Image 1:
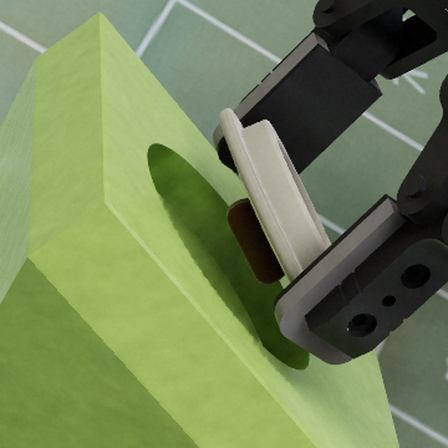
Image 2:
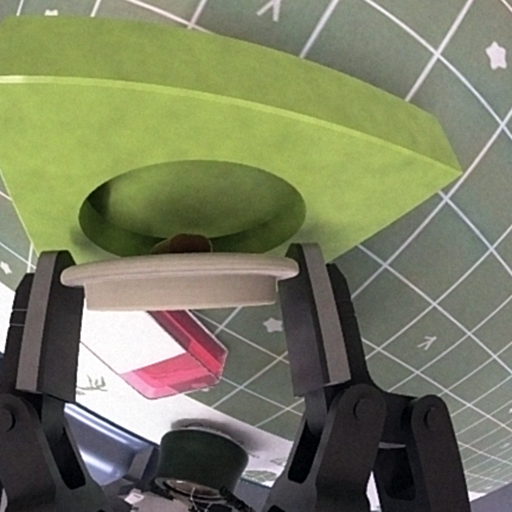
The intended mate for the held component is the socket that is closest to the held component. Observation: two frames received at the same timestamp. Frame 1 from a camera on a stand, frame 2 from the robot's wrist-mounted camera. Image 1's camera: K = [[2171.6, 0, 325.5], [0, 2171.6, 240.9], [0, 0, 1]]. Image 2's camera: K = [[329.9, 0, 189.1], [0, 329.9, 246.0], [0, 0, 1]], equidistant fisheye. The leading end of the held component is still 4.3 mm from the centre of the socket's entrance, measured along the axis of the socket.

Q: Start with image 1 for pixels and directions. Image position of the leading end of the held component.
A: (241, 248)

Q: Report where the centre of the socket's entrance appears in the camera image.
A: (229, 255)

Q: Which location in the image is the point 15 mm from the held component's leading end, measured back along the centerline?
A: (300, 220)

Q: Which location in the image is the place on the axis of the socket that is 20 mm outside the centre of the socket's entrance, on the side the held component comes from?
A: (300, 207)

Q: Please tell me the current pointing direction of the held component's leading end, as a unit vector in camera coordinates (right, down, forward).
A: [-0.90, 0.43, 0.04]

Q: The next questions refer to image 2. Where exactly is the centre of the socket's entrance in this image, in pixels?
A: (193, 229)

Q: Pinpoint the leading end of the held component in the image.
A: (178, 239)

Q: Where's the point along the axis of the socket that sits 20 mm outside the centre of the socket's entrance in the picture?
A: (195, 299)

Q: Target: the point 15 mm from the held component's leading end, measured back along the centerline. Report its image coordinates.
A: (180, 296)

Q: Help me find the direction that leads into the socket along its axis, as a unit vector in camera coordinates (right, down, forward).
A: [-0.03, -0.92, 0.38]

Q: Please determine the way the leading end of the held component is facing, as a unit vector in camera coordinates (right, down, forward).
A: [-0.04, -0.98, 0.18]

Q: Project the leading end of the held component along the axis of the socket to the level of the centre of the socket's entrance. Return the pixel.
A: (178, 224)

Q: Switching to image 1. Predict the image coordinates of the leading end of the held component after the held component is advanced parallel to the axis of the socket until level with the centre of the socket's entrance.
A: (226, 259)

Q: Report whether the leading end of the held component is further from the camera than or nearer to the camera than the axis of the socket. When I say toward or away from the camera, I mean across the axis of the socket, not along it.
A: Nearer

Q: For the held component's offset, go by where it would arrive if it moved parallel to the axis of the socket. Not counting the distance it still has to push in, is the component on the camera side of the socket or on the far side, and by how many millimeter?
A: On the camera side, 5 mm.

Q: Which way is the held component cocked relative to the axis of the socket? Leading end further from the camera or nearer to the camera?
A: Nearer

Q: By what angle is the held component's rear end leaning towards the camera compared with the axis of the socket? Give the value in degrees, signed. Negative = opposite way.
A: -8

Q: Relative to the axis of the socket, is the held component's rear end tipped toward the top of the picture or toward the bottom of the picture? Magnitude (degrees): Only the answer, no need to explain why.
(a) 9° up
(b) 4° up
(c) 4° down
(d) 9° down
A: d

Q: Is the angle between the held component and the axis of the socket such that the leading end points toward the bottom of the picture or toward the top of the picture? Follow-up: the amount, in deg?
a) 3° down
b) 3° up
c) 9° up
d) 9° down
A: c
